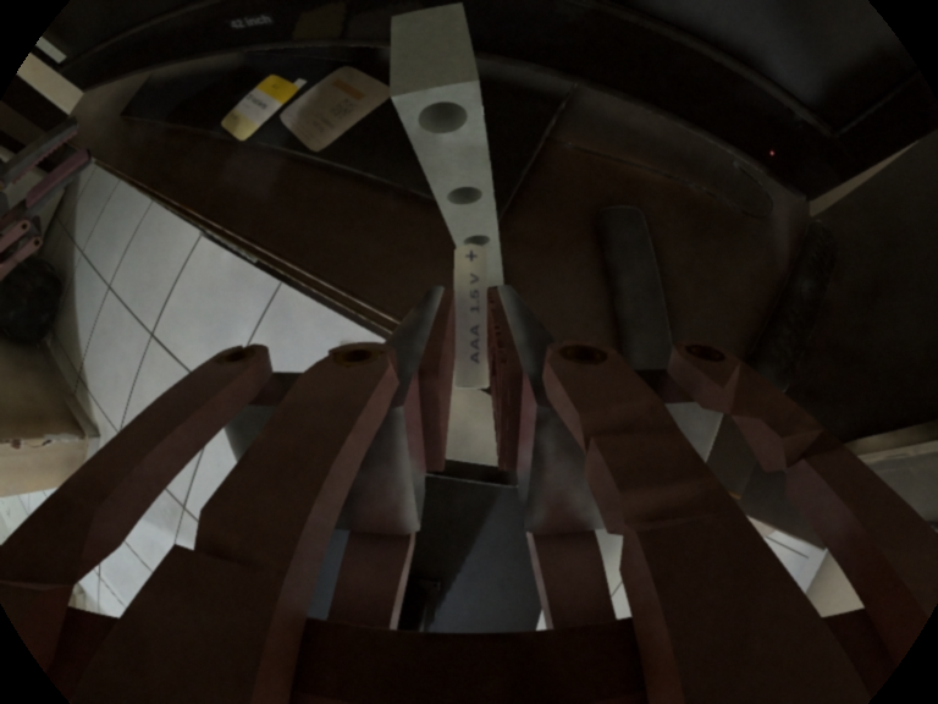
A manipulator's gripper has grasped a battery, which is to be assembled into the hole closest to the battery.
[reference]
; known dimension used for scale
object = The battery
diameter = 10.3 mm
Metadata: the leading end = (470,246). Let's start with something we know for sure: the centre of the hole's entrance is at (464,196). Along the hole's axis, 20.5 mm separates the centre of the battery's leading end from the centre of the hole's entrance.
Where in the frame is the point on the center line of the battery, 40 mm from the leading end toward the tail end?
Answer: (471,373)

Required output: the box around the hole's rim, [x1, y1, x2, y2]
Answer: [447, 186, 482, 204]

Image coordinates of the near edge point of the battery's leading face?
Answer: (470,240)

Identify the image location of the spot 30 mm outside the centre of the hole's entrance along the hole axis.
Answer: (474,277)

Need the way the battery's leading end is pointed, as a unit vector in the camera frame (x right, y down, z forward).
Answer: [0.00, -0.99, 0.13]

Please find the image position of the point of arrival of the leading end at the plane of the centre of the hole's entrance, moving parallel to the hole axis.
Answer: (464,192)

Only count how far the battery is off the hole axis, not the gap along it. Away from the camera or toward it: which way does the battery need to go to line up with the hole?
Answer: away

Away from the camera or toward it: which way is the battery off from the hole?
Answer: toward

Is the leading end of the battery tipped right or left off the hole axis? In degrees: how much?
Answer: right, 5.9°

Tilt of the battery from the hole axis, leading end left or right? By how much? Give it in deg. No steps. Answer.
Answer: right, 5.9°

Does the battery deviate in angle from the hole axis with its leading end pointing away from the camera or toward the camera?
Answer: away

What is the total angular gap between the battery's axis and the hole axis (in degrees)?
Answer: 6.2°
